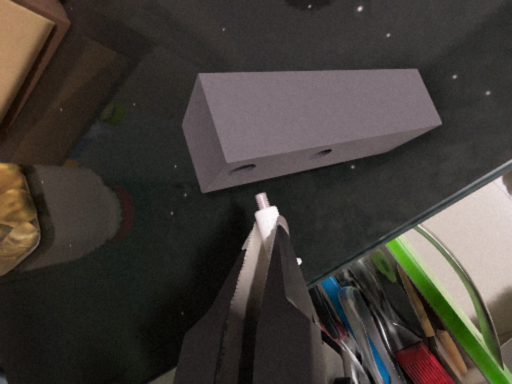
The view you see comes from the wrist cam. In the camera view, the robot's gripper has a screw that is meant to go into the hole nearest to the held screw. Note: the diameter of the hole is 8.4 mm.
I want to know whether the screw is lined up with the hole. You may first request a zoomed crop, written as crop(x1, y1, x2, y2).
crop(190, 140, 300, 250)
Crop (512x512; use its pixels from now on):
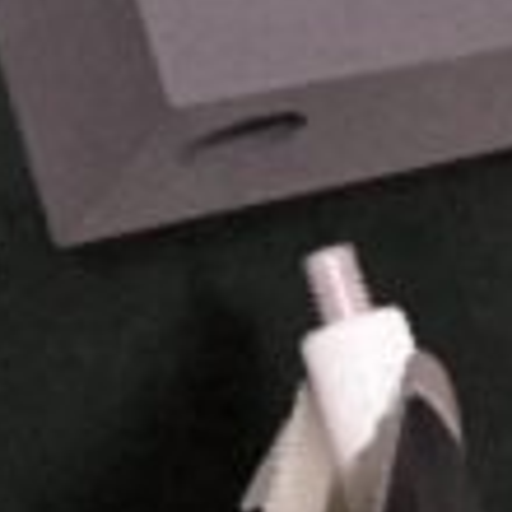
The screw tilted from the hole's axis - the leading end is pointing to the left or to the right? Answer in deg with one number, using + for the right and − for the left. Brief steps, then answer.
Leading end at (325, 249)
10 mm back along its center line: (372, 394)
If it were straight, that would be at (373, 394)
The difference has a component of 0.6 px to the left
At about 15.37 px/mm, that's 0.6 / 15.37 = 0.0 mm
Its back end leans asin(0.0 / 10) = 0° that way
So: 0
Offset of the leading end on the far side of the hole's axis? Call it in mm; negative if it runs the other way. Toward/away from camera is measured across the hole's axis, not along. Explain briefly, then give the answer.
Leading end at (325, 249), hole at (241, 140)
Gap along the axis ≈ 6.8 mm
Pushed straight in, it lands at (293, 154)
Its miss has a component of 29.1 px further from the camera
Scale that way ≈ 3.67 px/mm
Offset = 29.1 / 3.67 = 7.9 mm
So: 7.9
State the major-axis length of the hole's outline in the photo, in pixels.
138 px
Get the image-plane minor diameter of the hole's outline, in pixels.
34 px
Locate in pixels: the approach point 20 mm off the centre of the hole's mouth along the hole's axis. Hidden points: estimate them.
(344, 456)
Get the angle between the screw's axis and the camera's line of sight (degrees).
82°
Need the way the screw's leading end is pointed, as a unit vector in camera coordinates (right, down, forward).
[-0.31, -0.94, 0.14]
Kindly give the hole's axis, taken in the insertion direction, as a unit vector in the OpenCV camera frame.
[-0.31, -0.94, 0.16]
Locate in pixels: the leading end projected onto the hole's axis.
(275, 245)
